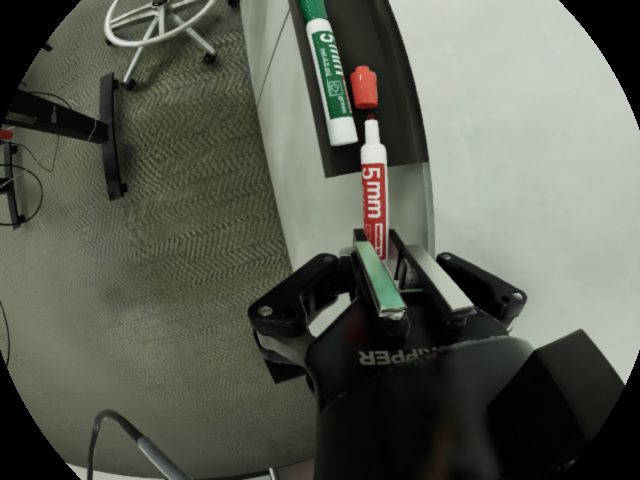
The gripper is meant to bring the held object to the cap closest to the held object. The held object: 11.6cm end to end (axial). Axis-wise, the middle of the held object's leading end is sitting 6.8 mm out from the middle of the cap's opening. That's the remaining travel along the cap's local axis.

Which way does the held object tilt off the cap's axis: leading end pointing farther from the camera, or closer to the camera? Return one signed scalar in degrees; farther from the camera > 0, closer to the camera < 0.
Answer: 2
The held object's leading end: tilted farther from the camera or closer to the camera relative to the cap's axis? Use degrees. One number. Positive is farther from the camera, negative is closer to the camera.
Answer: 2
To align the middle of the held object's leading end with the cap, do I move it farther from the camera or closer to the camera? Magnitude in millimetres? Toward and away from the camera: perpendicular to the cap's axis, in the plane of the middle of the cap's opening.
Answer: Unclear from this view: somewhere between 2 mm closer and 10 mm farther. I'd look again from closer, or from another side.
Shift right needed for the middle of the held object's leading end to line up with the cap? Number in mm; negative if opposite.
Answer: -2
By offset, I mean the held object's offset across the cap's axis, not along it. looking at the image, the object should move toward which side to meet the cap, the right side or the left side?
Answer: the left side
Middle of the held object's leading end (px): (370, 114)
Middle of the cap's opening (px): (366, 105)
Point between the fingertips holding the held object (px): (373, 241)
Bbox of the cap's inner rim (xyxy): [356, 103, 376, 108]
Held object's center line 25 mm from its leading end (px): (373, 149)
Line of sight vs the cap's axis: 75 degrees
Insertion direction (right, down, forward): [-0.08, -0.95, -0.29]
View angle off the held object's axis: 74 degrees
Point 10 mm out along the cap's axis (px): (367, 119)
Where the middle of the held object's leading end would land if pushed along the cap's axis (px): (369, 104)
